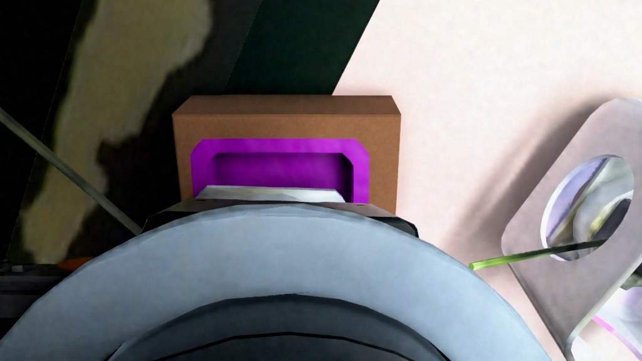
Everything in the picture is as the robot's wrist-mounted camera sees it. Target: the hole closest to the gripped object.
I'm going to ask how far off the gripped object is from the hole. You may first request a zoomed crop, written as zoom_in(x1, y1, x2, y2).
zoom_in(110, 41, 430, 361)
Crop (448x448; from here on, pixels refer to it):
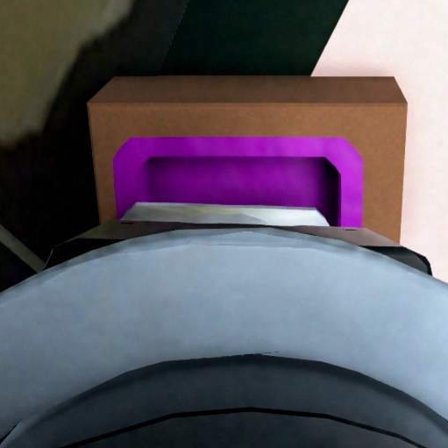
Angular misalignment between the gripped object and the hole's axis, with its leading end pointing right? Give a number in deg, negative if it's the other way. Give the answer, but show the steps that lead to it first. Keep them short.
Leading end at (224, 289)
10 mm back along its center line: (223, 309)
If it were straight, that would be at (220, 310)
The difference has a component of 2.9 px right
At about 4.16 px/mm, that's 2.9 / 4.16 = 0.7 mm
Its tail end leans asin(0.7 / 10) = 4° that way, so its leading end points left
So: -4
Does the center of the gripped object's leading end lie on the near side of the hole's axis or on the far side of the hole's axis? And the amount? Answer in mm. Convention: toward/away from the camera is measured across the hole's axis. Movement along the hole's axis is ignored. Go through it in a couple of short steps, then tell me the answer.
Leading end at (224, 289), hole at (240, 244)
Gap along the axis ≈ 9.9 mm
Pushed straight in, it lands at (227, 271)
Its miss has a component of 28.9 px to the far side
Scale that way ≈ 3.39 px/mm
Offset = 28.9 / 3.39 = 8.5 mm
So: Far side, 8.5 mm
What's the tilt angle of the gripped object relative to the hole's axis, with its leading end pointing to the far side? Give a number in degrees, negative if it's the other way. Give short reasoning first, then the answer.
Leading end at (224, 289)
10 mm back along its center line: (223, 309)
If it were straight, that would be at (220, 310)
The difference has a component of 1.0 px to the near side
At about 3.6 px/mm, that's 1.0 / 3.6 = 0.3 mm
Its tail end leans asin(0.3 / 10) = 2° that way, so its leading end points to the far side
So: 2
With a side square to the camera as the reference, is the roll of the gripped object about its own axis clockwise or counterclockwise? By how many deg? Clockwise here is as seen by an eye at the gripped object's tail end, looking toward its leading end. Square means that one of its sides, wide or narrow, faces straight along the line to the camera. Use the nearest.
Counterclockwise, 1 degree
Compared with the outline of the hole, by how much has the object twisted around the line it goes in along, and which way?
Clockwise, 4°.
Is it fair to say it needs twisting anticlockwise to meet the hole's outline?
Yes
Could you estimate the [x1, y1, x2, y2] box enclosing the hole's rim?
[132, 156, 342, 325]
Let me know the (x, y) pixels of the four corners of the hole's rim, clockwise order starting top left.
(132, 156), (342, 156), (338, 325), (147, 325)
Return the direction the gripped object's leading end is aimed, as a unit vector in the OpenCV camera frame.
[-0.07, -0.36, 0.93]
